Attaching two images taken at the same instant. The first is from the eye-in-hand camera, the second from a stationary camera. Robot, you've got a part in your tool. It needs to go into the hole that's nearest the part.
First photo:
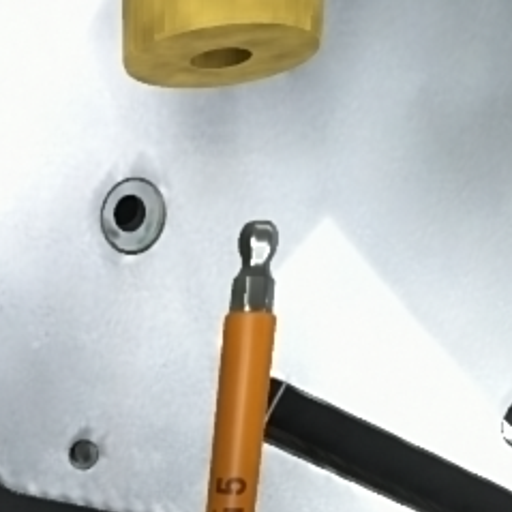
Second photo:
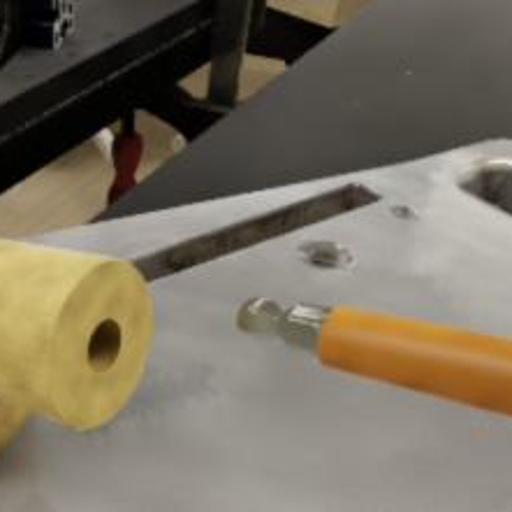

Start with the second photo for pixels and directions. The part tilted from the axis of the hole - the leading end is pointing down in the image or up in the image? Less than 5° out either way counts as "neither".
neither
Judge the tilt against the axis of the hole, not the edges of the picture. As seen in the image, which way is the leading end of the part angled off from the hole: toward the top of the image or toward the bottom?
top
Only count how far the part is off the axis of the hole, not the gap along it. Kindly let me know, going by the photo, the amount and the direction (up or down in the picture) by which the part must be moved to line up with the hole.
Down, 9.0 mm
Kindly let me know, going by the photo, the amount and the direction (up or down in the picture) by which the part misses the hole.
Up, 9.0 mm
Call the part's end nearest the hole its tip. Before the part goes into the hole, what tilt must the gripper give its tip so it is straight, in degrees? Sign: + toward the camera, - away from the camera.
+5°
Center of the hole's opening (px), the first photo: (220, 58)
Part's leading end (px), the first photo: (260, 222)
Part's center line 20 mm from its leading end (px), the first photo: (244, 375)
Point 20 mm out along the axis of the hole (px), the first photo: (217, 222)
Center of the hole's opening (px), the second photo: (104, 346)
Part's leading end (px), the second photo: (244, 315)
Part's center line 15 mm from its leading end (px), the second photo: (359, 342)
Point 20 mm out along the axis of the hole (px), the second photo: (221, 378)
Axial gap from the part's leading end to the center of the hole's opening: 21.5 mm
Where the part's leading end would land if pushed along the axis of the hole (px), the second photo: (113, 288)
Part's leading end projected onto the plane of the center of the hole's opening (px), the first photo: (267, 36)
